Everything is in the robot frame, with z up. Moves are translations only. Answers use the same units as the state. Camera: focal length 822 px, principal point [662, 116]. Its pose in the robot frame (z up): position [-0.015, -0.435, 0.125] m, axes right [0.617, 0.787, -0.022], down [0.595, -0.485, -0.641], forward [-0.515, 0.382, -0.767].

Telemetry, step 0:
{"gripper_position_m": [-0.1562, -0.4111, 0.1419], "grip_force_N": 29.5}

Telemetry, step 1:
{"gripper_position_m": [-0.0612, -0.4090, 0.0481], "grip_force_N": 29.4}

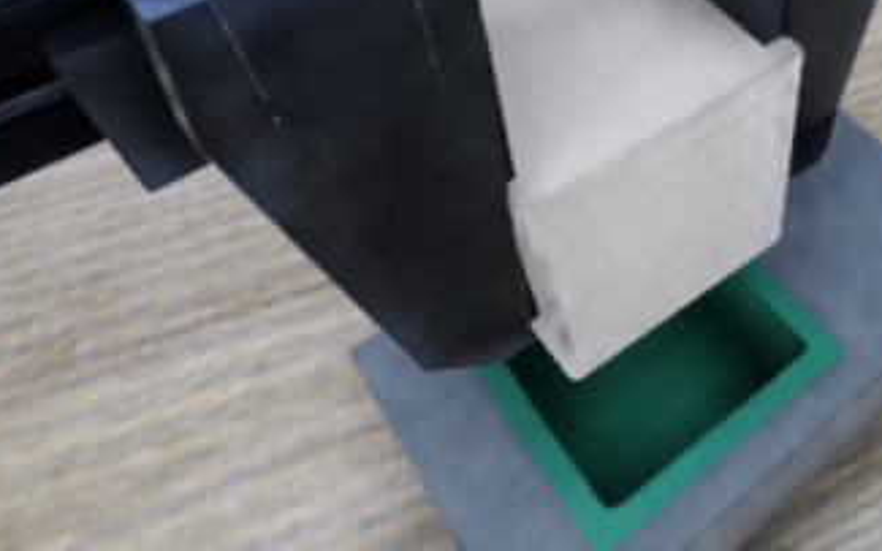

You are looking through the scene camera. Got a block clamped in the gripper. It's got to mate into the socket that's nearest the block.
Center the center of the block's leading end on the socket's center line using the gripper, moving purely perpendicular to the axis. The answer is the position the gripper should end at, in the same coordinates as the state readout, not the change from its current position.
[-0.0537, -0.4109, 0.0481]

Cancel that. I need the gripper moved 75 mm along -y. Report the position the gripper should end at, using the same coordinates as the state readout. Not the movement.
[-0.0612, -0.4840, 0.0481]

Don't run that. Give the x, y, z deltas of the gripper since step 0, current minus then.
[0.0950, 0.0021, -0.0938]

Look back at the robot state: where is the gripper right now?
[-0.0612, -0.4090, 0.0481]
